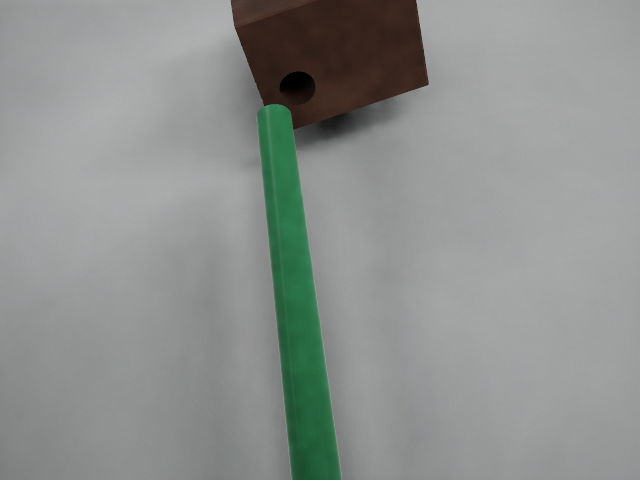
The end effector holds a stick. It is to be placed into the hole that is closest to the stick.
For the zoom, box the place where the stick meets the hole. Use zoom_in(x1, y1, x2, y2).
zoom_in(180, 70, 350, 240)
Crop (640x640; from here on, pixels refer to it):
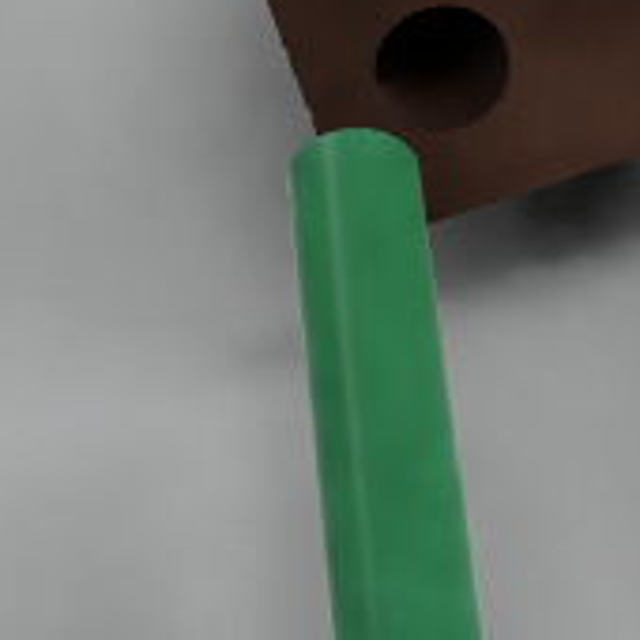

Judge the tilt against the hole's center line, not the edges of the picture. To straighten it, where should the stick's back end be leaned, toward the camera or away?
It should be leaned toward the camera.

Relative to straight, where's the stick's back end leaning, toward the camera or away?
It's leaning away from the camera.

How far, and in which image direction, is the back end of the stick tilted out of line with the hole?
5° to the left

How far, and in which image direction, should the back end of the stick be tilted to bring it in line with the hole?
5° to the right

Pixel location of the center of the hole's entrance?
(442, 69)

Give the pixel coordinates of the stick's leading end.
(353, 176)

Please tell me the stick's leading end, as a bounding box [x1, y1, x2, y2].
[287, 128, 418, 221]

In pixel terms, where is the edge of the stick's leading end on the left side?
(288, 188)

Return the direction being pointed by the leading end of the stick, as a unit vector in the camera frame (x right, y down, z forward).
[-0.13, -0.85, 0.51]

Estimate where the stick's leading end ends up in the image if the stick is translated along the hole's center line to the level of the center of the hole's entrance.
(333, 84)

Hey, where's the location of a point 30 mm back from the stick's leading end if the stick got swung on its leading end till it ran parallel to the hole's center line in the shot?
(416, 469)

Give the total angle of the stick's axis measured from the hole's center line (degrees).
18 deg
